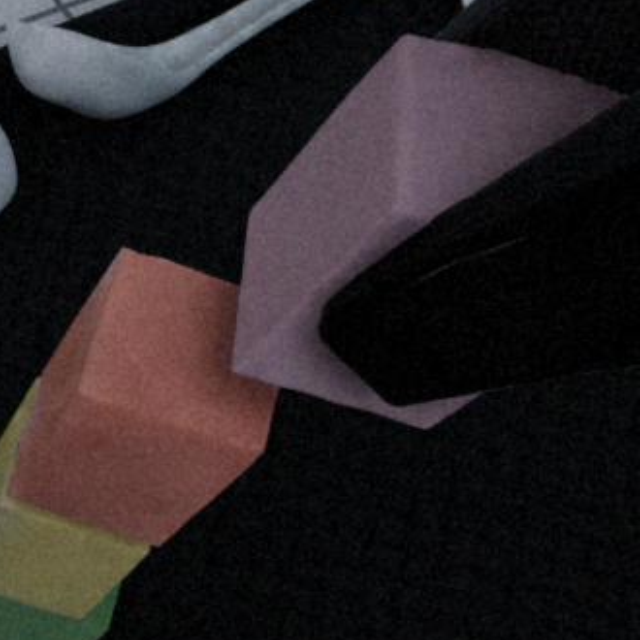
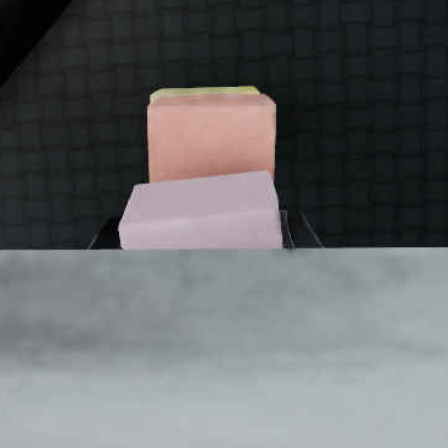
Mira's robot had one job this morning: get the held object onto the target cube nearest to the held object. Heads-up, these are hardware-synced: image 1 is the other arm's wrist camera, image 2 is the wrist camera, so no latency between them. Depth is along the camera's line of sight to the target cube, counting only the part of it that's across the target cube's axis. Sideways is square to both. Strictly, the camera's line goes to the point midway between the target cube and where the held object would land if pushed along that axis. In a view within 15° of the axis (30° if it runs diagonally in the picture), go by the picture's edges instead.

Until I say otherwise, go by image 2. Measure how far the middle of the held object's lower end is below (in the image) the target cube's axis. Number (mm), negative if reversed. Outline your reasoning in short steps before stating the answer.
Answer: Leading end at (208, 240), target cube at (211, 167)
Gap along the axis ≈ 14.9 mm
Pushed straight on, it lands at (209, 226)
Its miss has a component of 58.8 px toward the bottom of the picture
Scale that way ≈ 3.57 px/mm
Offset = 58.8 / 3.57 = 16.5 mm
Answer: 16.5
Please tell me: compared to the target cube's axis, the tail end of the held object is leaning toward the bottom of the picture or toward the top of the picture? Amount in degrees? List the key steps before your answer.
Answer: Leading end at (208, 240)
10 mm back along its center line: (208, 254)
If it were straight, that would be at (207, 251)
The difference has a component of 2.6 px toward the bottom of the picture
At about 3.97 px/mm, that's 2.6 / 3.97 = 0.7 mm
Its tail end leans asin(0.7 / 10) = 4° that way, so its leading end points toward the top of the picture
Answer: down, 4°
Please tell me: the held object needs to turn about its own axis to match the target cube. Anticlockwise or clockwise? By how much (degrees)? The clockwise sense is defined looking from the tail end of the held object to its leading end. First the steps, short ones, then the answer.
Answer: Across its leading end, its midline runs from (142, 247) to (275, 233)
Matched to the target cube, that would run from (142, 241) to (275, 239)
So it's rolled about 5° anticlockwise
Answer: clockwise, 5°
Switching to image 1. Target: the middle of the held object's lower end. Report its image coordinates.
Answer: (335, 318)
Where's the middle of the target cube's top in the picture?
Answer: (191, 343)
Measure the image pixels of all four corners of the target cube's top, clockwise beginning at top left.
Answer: (120, 242), (301, 299), (267, 451), (76, 389)
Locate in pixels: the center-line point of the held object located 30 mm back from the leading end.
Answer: (497, 169)
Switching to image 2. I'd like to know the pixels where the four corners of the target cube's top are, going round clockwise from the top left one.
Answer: (146, 105), (275, 101), (276, 228), (150, 230)
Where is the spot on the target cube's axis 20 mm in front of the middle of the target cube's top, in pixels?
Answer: (210, 181)
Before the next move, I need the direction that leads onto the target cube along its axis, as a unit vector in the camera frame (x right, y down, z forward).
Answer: [0.07, -0.19, 0.98]
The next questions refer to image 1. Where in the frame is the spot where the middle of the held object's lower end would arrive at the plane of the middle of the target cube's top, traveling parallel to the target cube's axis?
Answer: (279, 375)
